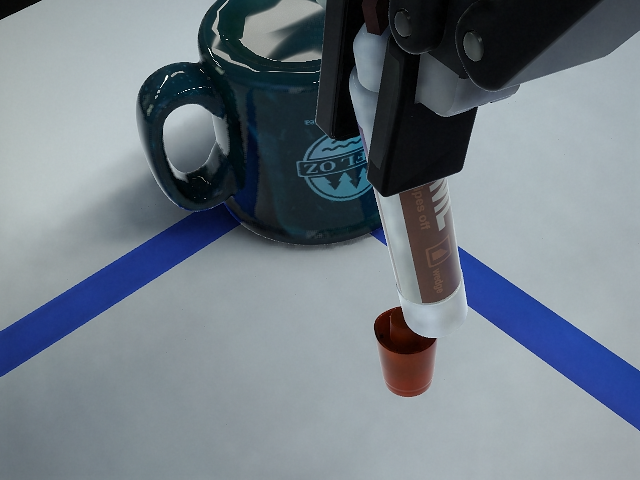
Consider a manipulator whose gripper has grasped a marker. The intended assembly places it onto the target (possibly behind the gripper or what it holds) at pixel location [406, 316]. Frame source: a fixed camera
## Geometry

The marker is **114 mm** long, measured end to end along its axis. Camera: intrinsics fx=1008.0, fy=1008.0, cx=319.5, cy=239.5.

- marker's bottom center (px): [435, 310]
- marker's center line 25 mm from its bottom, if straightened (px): [435, 247]
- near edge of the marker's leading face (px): [436, 338]
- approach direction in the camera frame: [0.08, 0.70, 0.70]
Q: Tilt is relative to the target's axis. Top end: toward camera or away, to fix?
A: away
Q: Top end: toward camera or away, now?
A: toward
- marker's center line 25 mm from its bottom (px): [425, 259]
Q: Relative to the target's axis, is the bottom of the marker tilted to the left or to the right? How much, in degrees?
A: 6.2° right
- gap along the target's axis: 5.1 mm
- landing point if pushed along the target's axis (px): [435, 322]
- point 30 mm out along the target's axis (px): [403, 242]
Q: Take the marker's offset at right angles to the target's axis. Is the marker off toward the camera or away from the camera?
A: toward the camera
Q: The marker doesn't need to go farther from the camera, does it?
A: Yes, it does.
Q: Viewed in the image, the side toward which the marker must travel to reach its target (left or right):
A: Left
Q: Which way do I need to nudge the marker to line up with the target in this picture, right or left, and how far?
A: Left, 8.2 mm
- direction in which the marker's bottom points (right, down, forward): [0.20, 0.59, 0.78]
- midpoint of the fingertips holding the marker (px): [387, 148]
